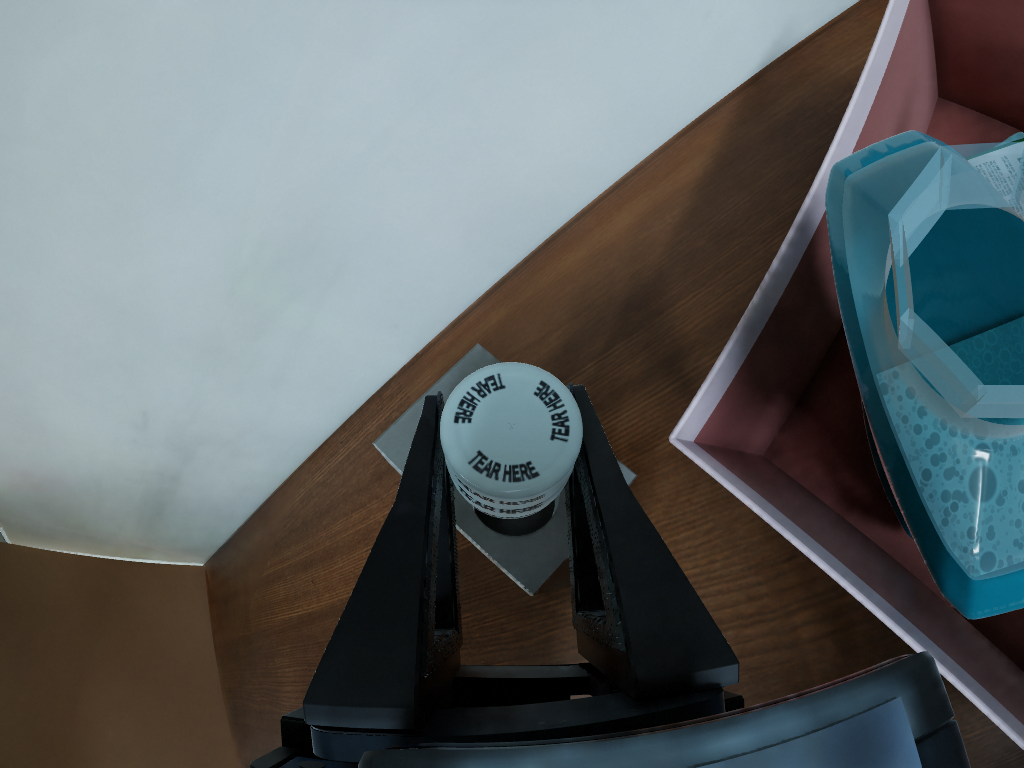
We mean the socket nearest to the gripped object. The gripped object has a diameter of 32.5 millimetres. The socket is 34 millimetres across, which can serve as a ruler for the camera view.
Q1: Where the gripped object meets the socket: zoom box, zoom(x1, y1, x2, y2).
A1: zoom(400, 380, 650, 630)
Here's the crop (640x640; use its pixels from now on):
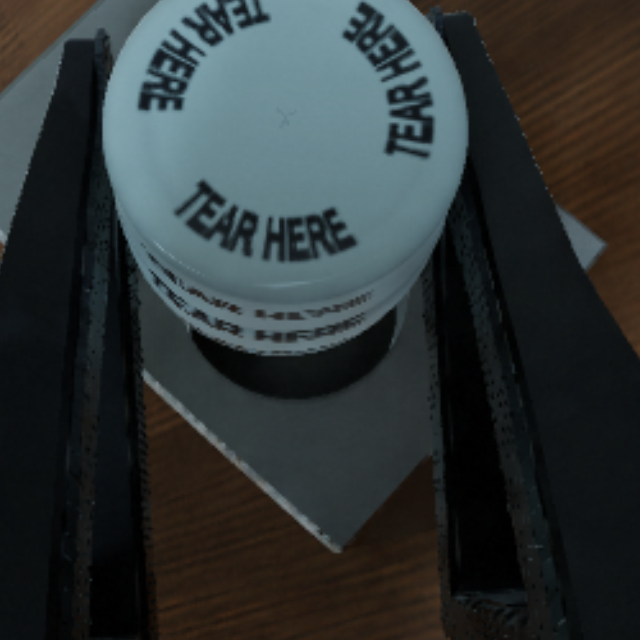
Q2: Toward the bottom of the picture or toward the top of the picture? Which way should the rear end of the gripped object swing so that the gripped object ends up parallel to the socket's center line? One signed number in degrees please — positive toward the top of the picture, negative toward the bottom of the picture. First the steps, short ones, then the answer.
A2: Leading end at (280, 210)
30 mm back along its center line: (285, 125)
If it were straight, that would be at (281, 119)
The difference has a component of 5.9 px toward the bottom of the picture
At about 11.14 px/mm, that's 5.9 / 11.14 = 0.5 mm
Its rear end leans asin(0.5 / 30) = 1° that way, so its leading end points toward the top of the picture
Answer: +1
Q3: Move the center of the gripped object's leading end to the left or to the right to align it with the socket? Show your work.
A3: Leading end at (280, 210), socket at (294, 286)
Gap along the axis ≈ 53.4 mm
Pushed straight in, it lands at (278, 303)
Its miss has a component of 15.2 px to the left
Scale that way ≈ 6.77 px/mm
Offset = 15.2 / 6.77 = 2.2 mm
Answer: Right
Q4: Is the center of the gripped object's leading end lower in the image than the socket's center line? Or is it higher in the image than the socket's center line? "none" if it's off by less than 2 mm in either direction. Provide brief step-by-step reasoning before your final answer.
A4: Leading end at (280, 210), socket at (294, 286)
Gap along the axis ≈ 53.4 mm
Pushed straight in, it lands at (278, 303)
Its miss has a component of 17.6 px toward the bottom of the picture
Scale that way ≈ 6.59 px/mm
Offset = 17.6 / 6.59 = 2.7 mm
Answer: Lower
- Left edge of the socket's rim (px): (179, 285)
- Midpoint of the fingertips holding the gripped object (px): (272, 33)
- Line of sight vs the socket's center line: 12 degrees
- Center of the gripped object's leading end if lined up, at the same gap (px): (301, 187)
